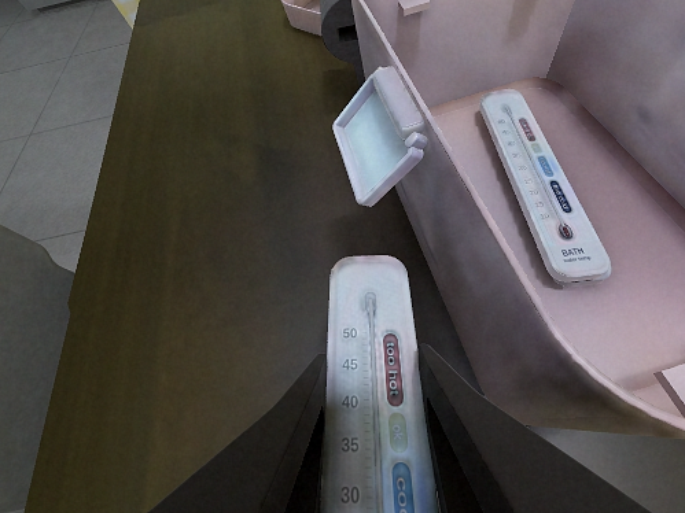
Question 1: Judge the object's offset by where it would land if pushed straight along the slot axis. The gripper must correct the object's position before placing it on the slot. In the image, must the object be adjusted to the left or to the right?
To the right
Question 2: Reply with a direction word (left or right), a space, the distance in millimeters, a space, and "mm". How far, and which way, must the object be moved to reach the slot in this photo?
right 11.5 mm
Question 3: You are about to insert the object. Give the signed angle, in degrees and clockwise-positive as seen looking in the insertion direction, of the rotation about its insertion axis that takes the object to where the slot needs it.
-7°
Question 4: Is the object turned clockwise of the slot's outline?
Yes.
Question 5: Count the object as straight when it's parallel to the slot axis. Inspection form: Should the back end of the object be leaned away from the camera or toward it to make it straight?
The back end should be leaned 11° away from the camera.
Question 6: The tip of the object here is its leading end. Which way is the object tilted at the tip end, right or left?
Right
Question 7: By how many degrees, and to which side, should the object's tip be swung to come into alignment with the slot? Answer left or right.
3 degrees, left
